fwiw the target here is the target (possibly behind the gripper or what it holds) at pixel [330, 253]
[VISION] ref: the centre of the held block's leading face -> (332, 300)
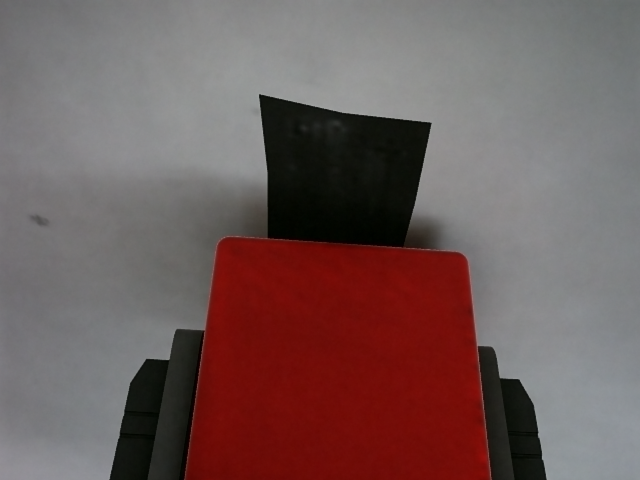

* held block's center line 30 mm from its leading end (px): (329, 440)
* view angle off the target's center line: 56 deg
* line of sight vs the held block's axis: 61 deg
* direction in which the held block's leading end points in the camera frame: [0.03, -0.83, 0.56]
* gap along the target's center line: 10 mm
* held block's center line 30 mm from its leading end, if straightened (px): (300, 435)
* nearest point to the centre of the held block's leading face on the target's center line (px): (320, 292)
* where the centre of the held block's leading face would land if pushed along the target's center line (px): (342, 262)
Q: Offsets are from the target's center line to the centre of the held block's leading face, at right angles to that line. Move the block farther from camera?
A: No
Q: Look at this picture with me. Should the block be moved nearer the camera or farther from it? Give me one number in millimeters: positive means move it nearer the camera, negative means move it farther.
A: +2 mm
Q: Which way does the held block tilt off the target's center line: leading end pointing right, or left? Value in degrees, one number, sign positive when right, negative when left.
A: -11
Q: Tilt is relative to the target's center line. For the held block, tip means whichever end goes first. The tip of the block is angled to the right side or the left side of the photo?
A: It is angled to the left side.
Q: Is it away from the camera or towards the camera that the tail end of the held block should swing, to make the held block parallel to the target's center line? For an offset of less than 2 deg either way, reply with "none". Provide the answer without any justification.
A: none
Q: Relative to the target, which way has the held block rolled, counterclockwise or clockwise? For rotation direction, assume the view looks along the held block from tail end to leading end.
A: clockwise
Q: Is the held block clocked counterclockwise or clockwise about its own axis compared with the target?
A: clockwise
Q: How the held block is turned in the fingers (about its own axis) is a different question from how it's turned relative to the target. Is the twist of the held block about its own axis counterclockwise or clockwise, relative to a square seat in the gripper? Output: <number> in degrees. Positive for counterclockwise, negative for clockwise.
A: -1
